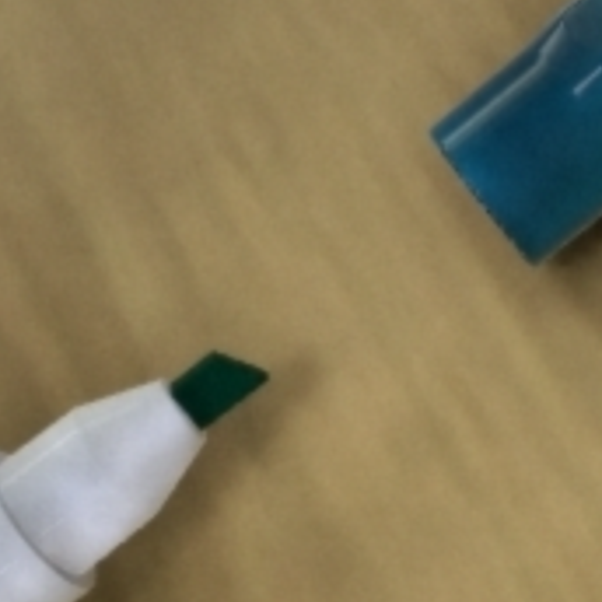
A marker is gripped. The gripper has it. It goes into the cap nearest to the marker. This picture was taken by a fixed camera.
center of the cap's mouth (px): (480, 201)
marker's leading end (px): (258, 363)
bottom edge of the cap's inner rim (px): (527, 262)
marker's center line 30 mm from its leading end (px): (3, 559)
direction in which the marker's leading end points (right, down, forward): [0.77, -0.55, -0.32]
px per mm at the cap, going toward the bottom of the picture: 12.0
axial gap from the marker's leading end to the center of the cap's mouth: 22.7 mm
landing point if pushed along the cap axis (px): (469, 187)
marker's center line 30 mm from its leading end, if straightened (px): (11, 569)
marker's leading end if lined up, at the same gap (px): (269, 375)
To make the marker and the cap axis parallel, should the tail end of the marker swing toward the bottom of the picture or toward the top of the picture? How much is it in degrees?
down, 2°
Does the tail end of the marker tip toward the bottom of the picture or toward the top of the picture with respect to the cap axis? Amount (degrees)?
up, 2°
